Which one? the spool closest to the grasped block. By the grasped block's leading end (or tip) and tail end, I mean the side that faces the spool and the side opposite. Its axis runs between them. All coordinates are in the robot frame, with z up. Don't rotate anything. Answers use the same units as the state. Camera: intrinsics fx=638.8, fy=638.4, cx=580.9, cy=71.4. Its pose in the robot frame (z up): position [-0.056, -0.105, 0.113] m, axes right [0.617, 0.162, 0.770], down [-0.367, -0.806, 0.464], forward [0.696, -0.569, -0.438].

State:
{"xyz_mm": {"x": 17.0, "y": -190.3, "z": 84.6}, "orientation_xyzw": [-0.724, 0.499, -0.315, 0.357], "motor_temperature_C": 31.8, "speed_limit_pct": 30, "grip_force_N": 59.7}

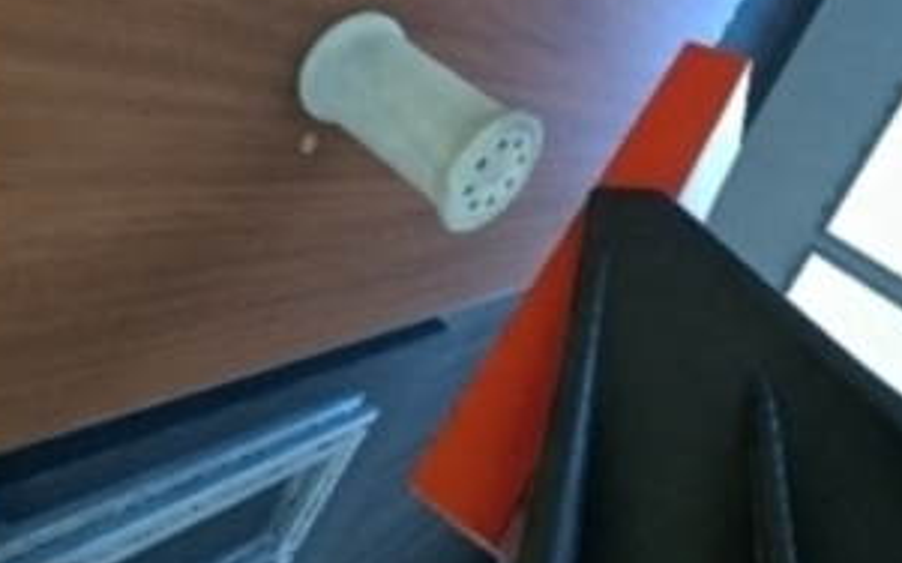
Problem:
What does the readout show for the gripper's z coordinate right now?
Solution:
84.6 mm
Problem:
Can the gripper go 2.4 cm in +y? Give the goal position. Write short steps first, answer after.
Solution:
Now at {"x": 17.0, "y": -190.3, "z": 84.6}
Move by {"x": 0.0, "y": 24.0, "z": 0.0}
x: 17.0 + 0.0 = 17.0
y: -190.3 + 24.0 = -166.3
z: 84.6 + 0.0 = 84.6
Final answer: {"x": 17.0, "y": -166.3, "z": 84.6}
